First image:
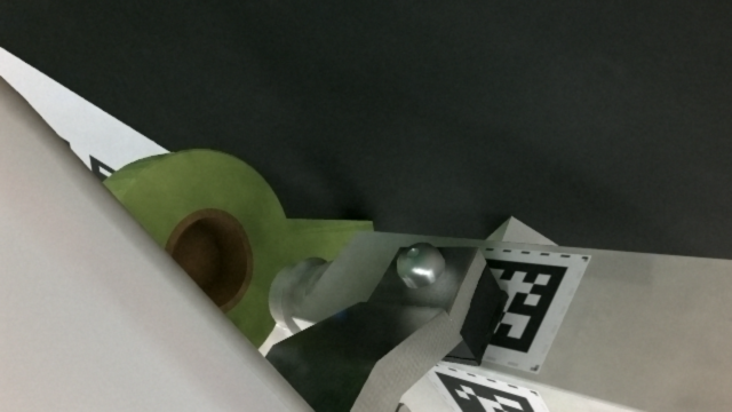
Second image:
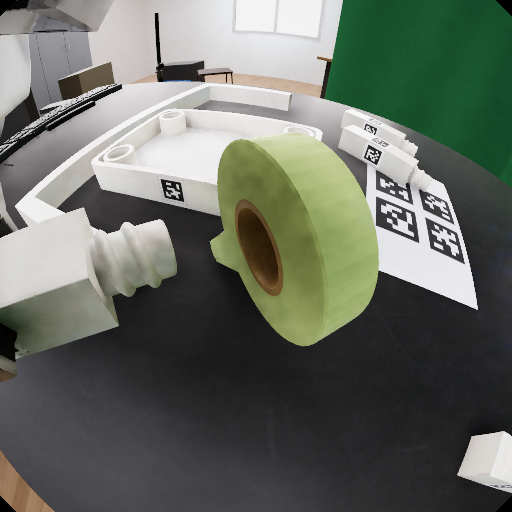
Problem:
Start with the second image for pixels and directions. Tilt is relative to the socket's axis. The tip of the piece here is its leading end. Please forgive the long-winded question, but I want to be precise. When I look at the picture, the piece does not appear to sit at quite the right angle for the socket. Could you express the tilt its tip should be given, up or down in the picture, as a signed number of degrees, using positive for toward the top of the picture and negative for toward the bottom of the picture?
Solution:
+3°

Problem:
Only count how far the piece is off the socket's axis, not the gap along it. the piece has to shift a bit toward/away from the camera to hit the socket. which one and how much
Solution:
toward, 9 mm

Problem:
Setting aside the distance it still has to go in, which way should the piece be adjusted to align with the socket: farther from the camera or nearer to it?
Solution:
Nearer

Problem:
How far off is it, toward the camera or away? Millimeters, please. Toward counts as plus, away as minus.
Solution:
-9 mm

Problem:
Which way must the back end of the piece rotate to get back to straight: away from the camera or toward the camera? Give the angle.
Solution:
Away from the camera, 8°

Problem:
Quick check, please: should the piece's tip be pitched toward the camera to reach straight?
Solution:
Yes

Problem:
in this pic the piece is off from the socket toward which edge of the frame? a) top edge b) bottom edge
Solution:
a

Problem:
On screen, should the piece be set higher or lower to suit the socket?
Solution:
lower

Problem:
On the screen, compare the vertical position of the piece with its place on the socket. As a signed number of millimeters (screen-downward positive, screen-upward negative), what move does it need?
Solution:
+11 mm
